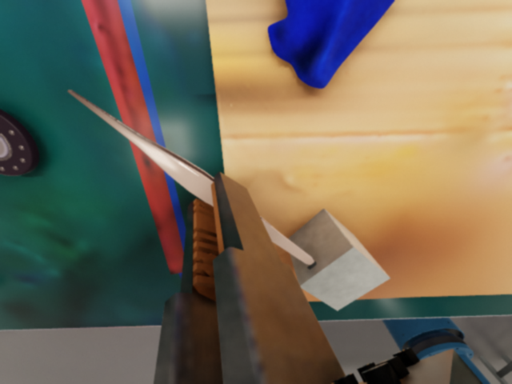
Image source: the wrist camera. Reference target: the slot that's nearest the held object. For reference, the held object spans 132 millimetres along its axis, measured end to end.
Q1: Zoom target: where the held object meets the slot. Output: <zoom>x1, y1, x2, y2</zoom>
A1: <zoom>260, 220, 360, 320</zoom>
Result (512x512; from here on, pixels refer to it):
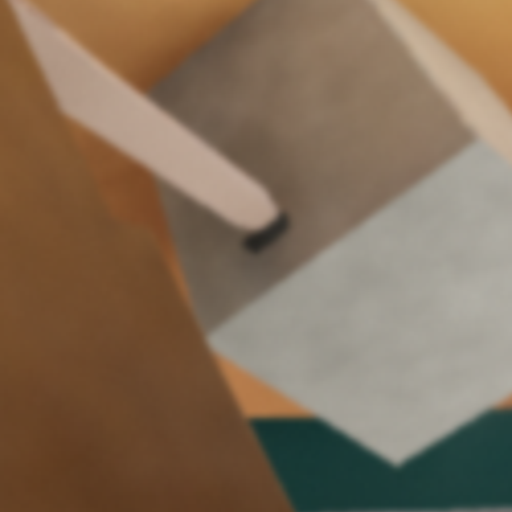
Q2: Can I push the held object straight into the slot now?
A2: Not yet. Tilt the held object's rear end 3 degrees away from the viewer, pivoting on its leading end. Shift the held object 1.6 mm toward the bottom of the picture. Then push it straight in.
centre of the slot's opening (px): (265, 235)
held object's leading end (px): (264, 217)
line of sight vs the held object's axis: 42 degrees
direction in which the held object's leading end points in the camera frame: [0.73, 0.58, 0.36]
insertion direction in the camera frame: [0.75, 0.59, 0.31]
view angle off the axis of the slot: 45 degrees
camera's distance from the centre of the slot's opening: 12.1 cm
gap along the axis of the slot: 1.4 mm
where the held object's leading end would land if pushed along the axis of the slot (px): (272, 223)
